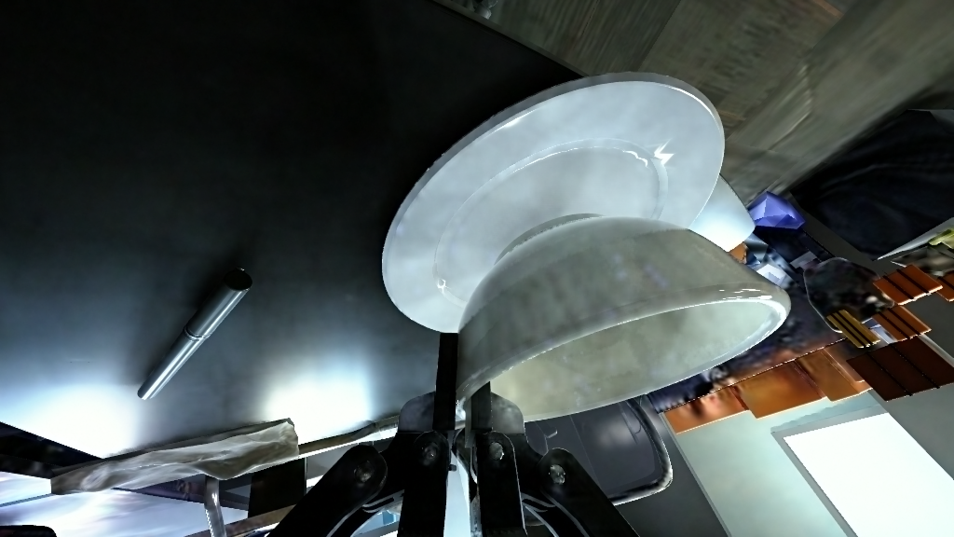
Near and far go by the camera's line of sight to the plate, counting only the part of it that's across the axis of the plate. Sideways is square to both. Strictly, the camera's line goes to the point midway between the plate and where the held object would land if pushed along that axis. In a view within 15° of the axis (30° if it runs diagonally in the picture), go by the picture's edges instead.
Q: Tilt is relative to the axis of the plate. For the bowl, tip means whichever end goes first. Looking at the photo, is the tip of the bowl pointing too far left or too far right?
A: It's pointing too far right.

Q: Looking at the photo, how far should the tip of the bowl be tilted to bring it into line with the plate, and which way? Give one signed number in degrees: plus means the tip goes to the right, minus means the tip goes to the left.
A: -4°

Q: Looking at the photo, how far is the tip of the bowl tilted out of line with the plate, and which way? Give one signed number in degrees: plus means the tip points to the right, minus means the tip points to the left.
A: 4°

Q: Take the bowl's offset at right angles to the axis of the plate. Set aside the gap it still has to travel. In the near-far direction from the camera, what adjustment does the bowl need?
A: Move it farther from the camera.

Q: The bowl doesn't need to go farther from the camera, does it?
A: Yes, it does.

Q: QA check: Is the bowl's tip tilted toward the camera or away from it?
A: The tip is tilted 3° away from the camera.
